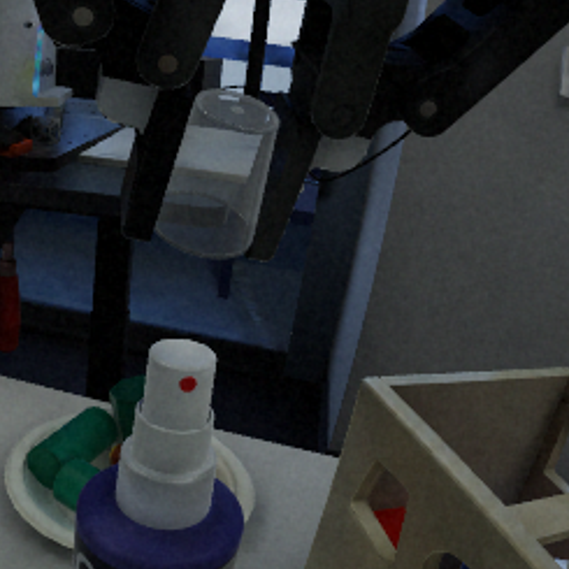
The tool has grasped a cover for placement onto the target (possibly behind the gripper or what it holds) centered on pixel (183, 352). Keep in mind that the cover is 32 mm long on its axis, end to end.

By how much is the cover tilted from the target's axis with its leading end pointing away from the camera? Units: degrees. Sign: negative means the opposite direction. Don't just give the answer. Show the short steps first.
If it were straight, the cover would be seen about 75° from end-on
It's seen about 56° from end-on
Its back end leans 75 - 56 = 19° nearer to the camera, so its leading end points further from the camera
Answer: 19
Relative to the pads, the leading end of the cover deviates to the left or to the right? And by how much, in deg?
right, 2°
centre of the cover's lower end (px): (200, 224)
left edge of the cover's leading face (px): (148, 210)
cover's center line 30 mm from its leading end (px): (236, 114)
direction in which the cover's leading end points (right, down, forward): [-0.20, 0.69, 0.70]
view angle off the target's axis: 64°
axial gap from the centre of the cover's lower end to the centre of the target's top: 34.4 mm
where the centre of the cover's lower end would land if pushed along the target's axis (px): (183, 353)
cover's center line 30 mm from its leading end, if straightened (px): (216, 99)
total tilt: 21°
